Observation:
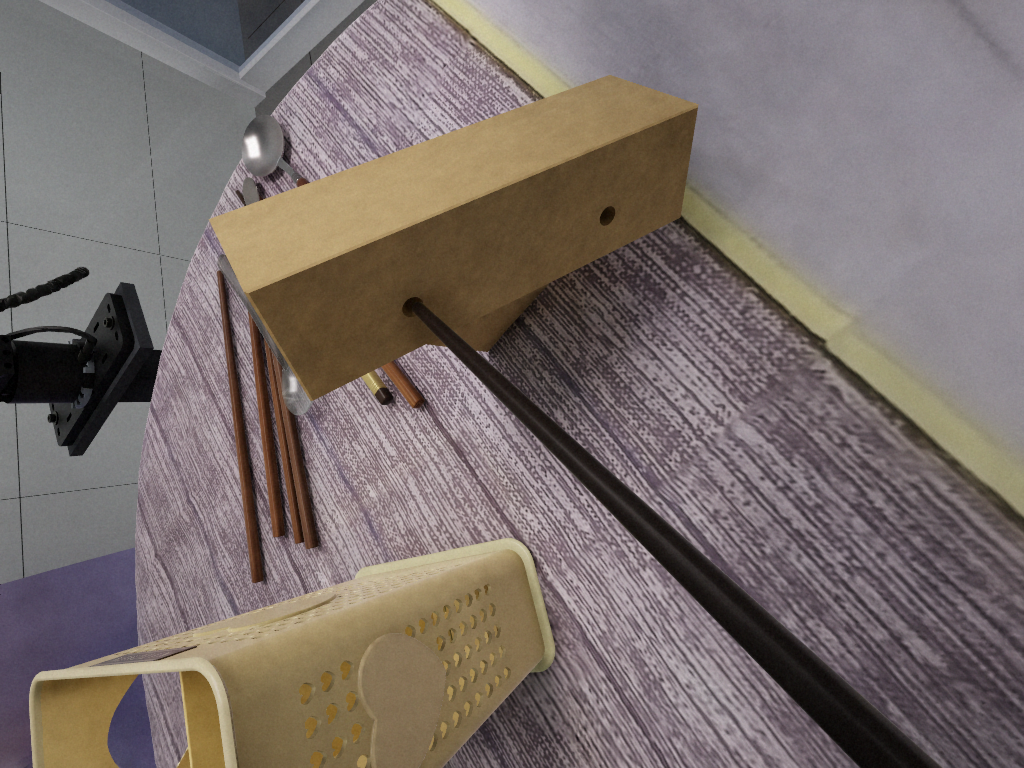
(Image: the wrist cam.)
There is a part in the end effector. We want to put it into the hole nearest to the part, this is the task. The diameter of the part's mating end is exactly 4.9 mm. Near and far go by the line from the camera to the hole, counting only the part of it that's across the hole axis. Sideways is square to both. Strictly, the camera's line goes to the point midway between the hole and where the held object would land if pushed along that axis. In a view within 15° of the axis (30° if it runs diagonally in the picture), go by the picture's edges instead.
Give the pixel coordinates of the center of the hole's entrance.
[413, 307]
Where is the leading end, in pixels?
[416, 306]
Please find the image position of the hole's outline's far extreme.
[418, 314]
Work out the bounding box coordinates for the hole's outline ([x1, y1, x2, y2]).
[402, 297, 423, 317]
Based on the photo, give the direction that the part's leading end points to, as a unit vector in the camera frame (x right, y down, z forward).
[-0.60, -0.55, 0.58]
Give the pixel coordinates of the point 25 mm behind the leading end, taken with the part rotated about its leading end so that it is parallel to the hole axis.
[458, 354]
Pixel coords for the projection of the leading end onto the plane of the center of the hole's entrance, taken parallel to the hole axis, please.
[414, 304]
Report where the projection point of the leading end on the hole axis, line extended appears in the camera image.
[414, 309]
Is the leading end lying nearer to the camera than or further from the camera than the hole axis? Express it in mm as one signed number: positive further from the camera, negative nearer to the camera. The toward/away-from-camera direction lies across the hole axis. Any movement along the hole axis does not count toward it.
-0.5
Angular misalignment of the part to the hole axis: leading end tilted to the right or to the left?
Left
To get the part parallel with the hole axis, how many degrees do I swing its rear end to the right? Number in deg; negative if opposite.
-3
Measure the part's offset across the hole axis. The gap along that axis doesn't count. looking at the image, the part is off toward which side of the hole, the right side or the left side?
the right side
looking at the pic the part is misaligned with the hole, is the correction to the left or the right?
to the left
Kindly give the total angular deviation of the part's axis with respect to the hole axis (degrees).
4
